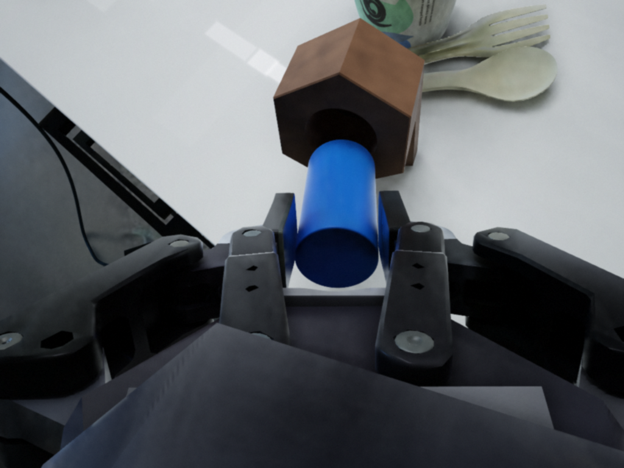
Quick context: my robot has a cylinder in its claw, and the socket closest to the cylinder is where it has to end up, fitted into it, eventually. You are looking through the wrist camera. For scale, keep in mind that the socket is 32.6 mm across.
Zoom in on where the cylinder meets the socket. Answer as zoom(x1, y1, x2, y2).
zoom(190, 30, 490, 330)
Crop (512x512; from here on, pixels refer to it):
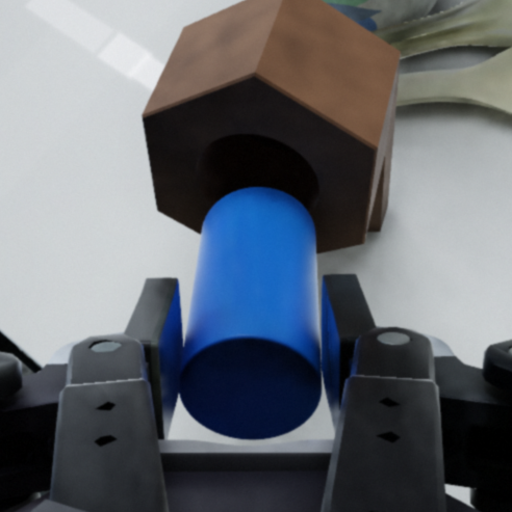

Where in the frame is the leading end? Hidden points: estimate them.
(258, 236)

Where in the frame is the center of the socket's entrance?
(256, 183)

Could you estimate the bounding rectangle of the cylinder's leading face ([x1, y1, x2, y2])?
[201, 185, 315, 282]

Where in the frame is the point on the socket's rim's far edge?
(243, 223)

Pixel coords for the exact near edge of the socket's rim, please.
(271, 137)

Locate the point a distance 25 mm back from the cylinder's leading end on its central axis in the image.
(255, 293)

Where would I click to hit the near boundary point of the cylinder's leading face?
(272, 187)

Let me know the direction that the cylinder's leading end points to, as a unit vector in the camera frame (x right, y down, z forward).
[0.07, -0.64, 0.76]

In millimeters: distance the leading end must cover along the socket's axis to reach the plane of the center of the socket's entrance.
8.9 mm

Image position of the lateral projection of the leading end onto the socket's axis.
(248, 208)

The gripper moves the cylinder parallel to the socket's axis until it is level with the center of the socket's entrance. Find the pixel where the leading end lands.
(266, 212)

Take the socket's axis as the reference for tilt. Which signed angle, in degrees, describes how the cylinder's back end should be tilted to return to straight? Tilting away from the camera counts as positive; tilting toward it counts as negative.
+18.1°

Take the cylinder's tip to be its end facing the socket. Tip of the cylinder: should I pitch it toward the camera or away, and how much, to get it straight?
Toward, 18.1°

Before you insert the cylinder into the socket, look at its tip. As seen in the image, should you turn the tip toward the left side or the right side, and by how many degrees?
The right side, 8.0 degrees

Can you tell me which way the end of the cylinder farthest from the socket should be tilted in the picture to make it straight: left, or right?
Left

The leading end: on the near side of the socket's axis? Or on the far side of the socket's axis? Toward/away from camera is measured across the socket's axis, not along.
Far side

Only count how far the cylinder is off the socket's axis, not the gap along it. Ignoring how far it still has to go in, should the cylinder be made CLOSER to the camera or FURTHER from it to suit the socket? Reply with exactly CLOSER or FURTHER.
CLOSER
